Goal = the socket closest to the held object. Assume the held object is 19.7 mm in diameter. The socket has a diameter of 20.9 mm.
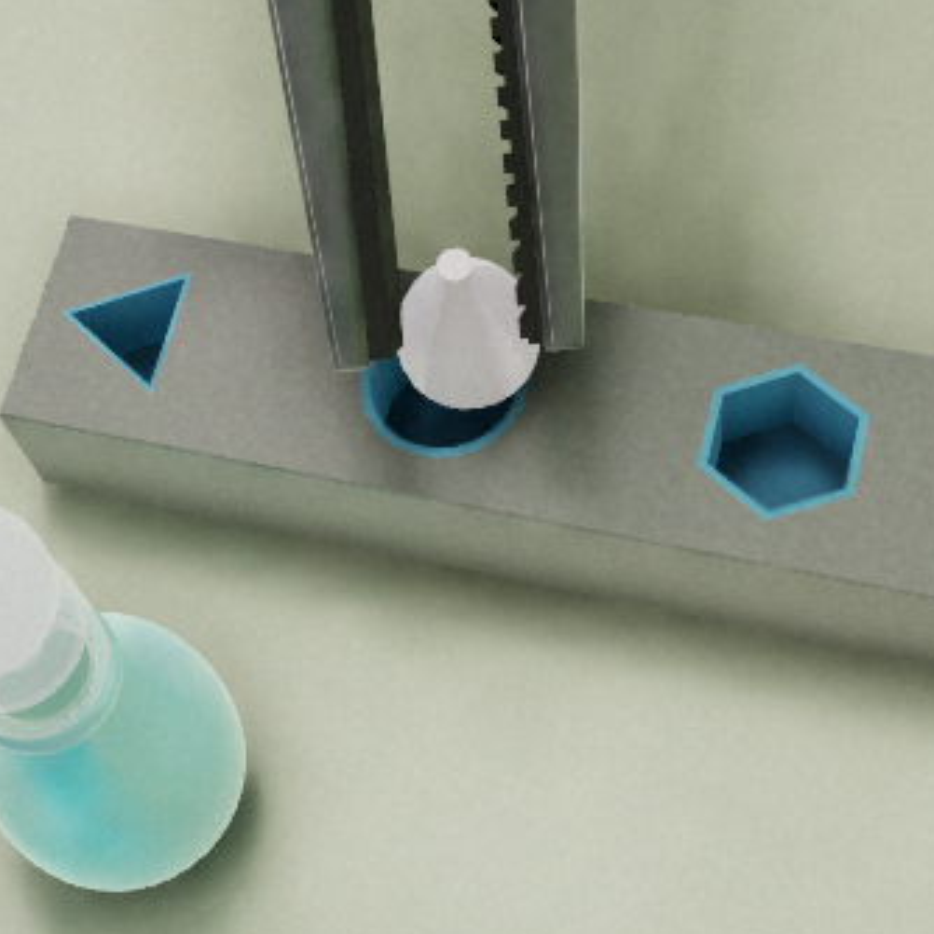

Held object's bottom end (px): (469, 344)
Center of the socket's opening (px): (443, 380)
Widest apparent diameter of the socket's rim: 151 px
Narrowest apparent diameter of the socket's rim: 132 px
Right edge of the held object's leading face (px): (539, 329)
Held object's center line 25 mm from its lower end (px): (454, 268)
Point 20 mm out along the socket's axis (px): (427, 313)
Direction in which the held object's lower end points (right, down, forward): [0.19, 0.33, 0.92]
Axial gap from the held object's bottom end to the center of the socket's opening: 2.8 mm
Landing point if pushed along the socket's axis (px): (471, 353)
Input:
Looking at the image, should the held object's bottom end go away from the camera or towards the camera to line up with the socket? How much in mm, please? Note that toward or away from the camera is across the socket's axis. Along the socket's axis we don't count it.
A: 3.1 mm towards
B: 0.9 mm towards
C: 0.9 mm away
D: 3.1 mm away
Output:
A
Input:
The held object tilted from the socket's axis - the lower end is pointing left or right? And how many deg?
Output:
0°
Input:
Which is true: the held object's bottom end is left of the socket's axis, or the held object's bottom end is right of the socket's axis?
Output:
Right
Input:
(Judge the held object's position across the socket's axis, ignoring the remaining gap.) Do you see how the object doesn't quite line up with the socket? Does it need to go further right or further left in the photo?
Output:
It needs to go further left.
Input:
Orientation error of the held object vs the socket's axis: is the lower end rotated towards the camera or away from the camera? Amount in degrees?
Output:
Away, 4°
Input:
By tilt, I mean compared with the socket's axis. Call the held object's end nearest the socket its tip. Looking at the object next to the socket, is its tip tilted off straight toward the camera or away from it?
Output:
Its tip is tilted off away from the camera.
